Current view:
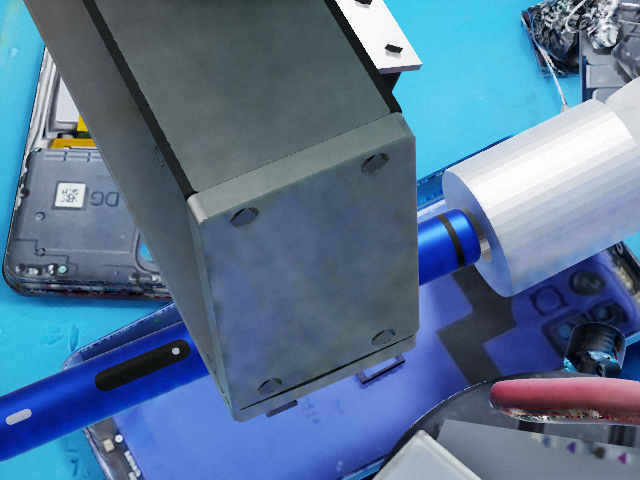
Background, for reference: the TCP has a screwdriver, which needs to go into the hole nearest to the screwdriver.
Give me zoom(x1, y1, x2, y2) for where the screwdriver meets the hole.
zoom(400, 170, 530, 300)
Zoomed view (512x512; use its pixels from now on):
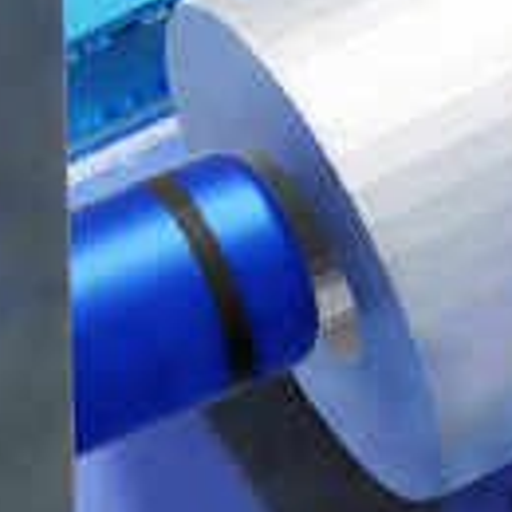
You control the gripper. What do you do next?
Tilt the screwdriver's back end 4 degrees down in the image, pivoting on its leading end. Shift the screwdriver 1.0 mm down in the image and 7.6 mm away from the camera. Then push it straight in.
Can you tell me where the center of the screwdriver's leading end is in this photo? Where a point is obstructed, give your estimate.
(277, 247)
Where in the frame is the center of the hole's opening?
(300, 252)
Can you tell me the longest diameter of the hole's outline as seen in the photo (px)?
241 px
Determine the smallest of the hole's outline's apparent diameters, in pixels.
60 px
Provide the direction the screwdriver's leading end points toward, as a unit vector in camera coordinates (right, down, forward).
[0.91, -0.37, 0.19]
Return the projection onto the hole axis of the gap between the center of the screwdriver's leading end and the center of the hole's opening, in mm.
3.2 mm
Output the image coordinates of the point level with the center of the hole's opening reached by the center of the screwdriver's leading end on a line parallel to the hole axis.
(317, 227)
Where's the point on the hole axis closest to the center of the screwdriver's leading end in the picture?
(261, 272)
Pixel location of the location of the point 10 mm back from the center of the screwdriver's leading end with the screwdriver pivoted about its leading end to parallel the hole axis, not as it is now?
(153, 309)
